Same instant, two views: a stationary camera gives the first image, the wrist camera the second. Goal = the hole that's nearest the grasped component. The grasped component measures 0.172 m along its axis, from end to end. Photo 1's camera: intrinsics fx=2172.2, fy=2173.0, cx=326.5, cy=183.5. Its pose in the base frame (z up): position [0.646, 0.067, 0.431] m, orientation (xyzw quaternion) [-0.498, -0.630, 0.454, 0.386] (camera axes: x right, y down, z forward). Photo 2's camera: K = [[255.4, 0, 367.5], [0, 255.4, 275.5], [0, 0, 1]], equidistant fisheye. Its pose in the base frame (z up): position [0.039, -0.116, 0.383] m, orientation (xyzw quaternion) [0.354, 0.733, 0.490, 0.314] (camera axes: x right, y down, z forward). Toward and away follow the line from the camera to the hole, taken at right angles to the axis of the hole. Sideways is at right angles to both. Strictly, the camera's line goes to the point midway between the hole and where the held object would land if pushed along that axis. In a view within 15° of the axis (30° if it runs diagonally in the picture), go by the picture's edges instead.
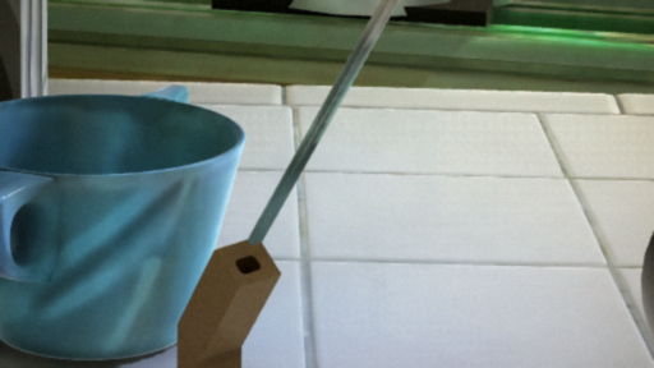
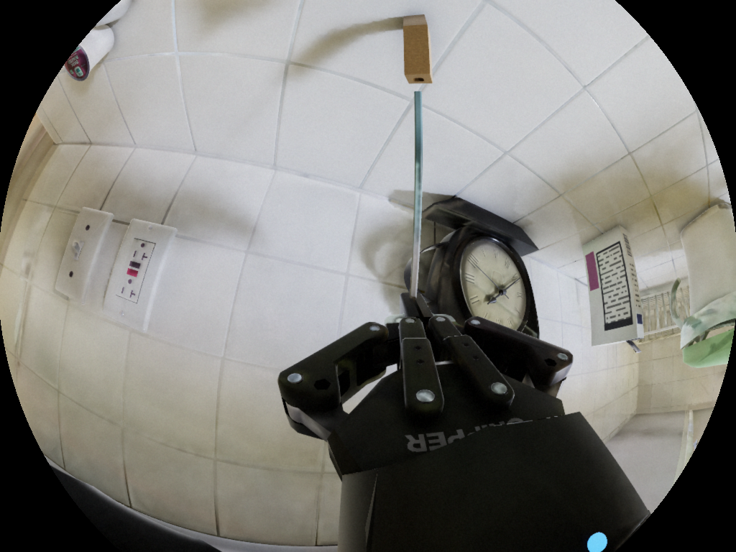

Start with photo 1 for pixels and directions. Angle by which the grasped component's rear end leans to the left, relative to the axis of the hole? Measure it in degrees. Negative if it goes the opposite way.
-1.2
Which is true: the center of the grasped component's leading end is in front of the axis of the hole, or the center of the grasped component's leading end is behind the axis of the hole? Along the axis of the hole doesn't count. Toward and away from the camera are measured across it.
behind
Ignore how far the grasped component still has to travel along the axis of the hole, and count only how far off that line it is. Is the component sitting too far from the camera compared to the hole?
Yes
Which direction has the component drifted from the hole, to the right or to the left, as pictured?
It has drifted to the left.
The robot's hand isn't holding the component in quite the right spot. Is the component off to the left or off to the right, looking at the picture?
It's off to the left.
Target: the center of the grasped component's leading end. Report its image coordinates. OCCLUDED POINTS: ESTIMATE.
x=255, y=240
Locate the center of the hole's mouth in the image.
x=248, y=264
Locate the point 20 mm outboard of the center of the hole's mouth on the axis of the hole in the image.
x=270, y=223
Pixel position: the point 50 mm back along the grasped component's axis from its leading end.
x=316, y=131
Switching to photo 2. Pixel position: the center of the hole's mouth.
x=418, y=79
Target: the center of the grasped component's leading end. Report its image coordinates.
x=417, y=92
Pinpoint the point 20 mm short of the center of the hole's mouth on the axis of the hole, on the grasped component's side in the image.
x=418, y=109
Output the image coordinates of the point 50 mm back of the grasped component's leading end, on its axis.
x=418, y=174
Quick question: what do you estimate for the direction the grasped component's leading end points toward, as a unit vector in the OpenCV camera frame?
[0.00, -0.94, -0.33]
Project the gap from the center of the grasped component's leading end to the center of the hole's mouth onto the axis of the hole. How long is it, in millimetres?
9.4 mm
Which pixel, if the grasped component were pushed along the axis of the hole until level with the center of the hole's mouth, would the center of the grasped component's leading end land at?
x=417, y=78
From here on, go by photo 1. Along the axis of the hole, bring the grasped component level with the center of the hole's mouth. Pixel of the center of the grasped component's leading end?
x=245, y=259
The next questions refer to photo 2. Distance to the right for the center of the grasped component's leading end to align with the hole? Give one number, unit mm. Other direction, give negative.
0.2
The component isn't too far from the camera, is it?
No, it isn't.
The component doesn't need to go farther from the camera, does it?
Yes, it does.
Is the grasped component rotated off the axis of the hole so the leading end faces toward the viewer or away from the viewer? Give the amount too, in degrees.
toward, 1.0°
